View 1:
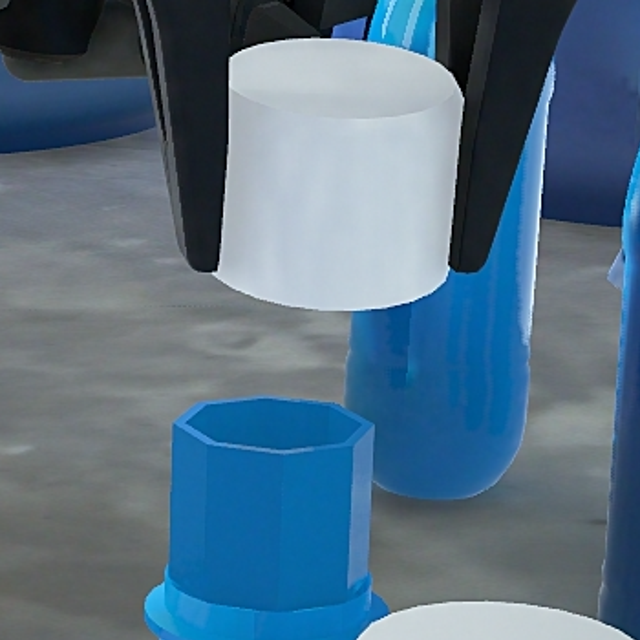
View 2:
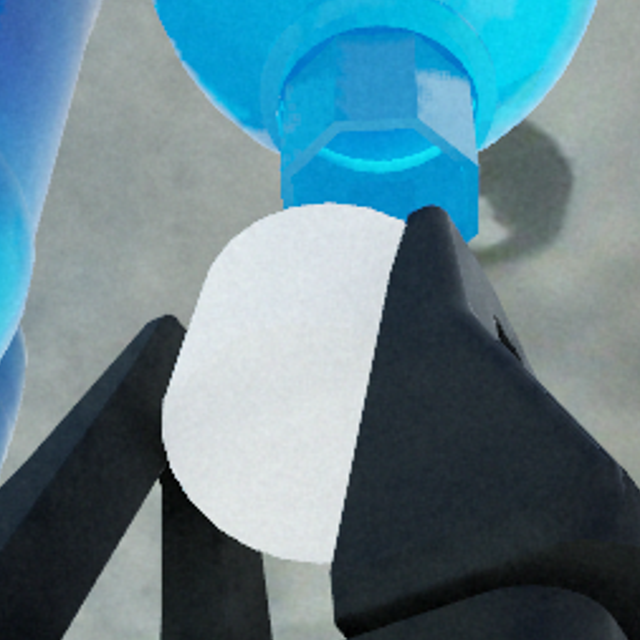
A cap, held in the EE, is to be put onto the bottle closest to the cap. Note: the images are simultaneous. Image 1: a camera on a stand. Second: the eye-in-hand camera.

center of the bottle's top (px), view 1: (273, 423)
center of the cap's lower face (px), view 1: (325, 259)
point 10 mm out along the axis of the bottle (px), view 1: (276, 347)
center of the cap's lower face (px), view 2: (335, 328)
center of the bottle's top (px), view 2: (380, 203)
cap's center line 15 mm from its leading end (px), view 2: (322, 399)
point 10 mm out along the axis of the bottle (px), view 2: (381, 252)
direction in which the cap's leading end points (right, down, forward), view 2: [0.06, -0.49, 0.87]
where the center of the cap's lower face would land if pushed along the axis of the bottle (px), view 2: (337, 218)
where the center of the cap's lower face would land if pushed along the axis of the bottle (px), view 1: (318, 424)
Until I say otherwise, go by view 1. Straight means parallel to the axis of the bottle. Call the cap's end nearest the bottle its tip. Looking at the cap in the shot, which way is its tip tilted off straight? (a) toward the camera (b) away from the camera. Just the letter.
b
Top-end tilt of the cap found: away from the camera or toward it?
The top end is tilted 10° toward the camera.
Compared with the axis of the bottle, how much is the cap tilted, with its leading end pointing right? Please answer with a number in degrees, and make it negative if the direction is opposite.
-1
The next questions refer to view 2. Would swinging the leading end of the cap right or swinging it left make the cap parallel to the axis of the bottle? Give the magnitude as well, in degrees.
5° left
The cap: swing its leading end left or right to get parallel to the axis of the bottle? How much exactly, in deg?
5° left
